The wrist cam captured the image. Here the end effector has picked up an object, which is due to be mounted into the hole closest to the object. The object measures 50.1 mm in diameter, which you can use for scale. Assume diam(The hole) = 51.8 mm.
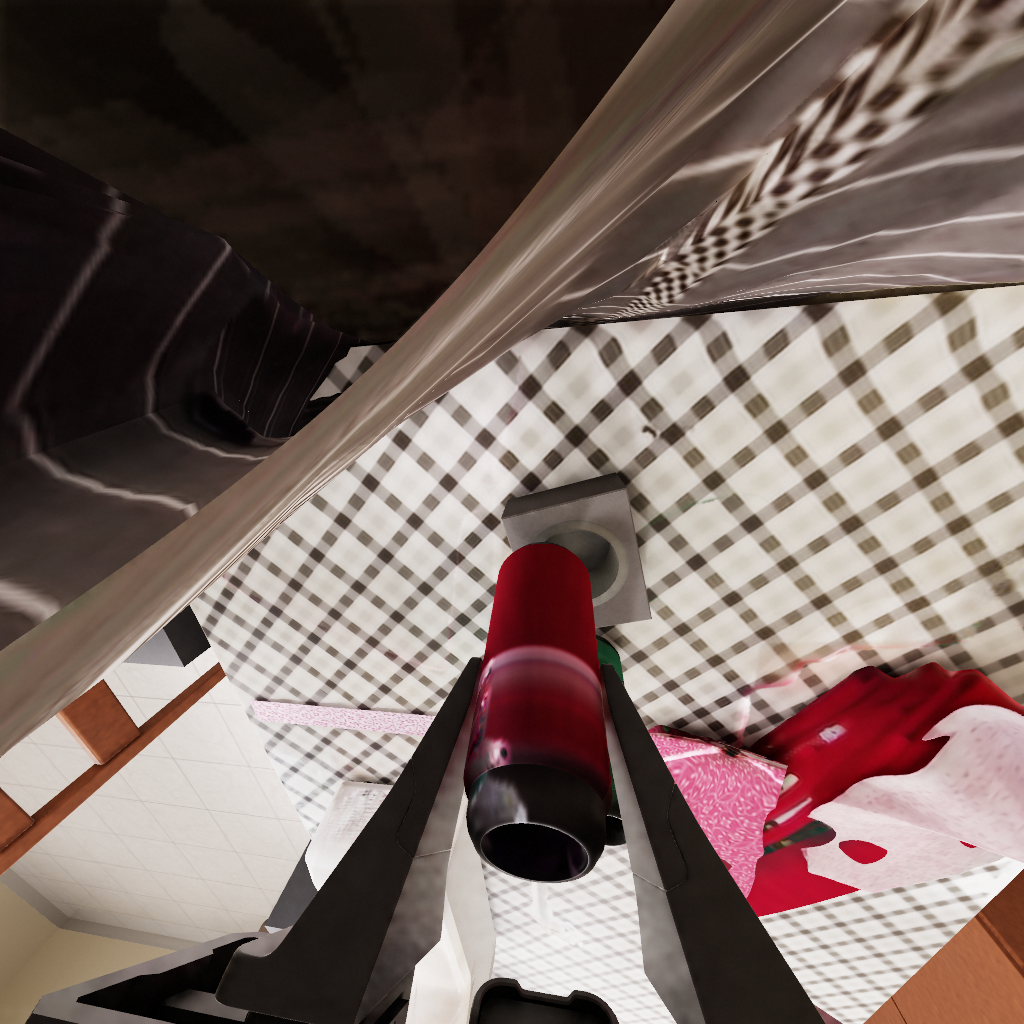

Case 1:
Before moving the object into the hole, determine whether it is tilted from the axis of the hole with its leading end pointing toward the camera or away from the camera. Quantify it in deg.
Toward, 1°
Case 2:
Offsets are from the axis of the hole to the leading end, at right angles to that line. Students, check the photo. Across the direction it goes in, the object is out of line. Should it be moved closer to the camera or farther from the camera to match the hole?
Farther
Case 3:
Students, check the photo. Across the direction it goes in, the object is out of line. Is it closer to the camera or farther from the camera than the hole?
Closer
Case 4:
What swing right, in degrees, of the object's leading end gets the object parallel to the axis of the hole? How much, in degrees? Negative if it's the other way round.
0
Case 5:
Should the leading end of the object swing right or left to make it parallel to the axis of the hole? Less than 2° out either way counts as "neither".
neither
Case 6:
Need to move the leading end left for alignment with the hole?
No
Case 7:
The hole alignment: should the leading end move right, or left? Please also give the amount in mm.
Right, 19.2 mm
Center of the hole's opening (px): x=575, y=567
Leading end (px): x=543, y=576
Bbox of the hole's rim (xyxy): [534, 529, 618, 601]
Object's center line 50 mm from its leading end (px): x=541, y=642
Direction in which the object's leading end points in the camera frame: [0.11, -0.37, 0.92]
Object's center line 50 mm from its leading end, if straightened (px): x=540, y=641
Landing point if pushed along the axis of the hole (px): x=544, y=558
